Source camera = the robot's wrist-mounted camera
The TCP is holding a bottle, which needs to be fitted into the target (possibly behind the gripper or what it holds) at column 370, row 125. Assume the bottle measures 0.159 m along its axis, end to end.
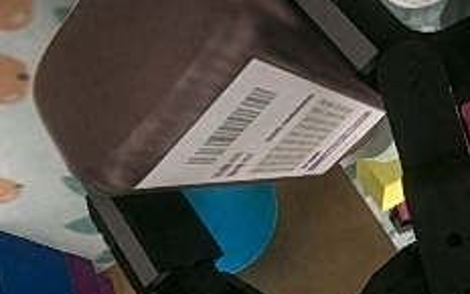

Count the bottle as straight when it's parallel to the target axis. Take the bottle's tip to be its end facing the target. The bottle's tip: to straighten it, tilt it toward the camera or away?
Toward, by 19°.

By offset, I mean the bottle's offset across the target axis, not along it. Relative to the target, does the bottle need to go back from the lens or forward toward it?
Forward toward the lens, 3 mm.

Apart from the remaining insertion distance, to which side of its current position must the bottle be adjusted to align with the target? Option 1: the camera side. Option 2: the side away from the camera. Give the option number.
1

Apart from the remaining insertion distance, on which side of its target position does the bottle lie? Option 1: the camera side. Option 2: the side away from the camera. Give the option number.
2
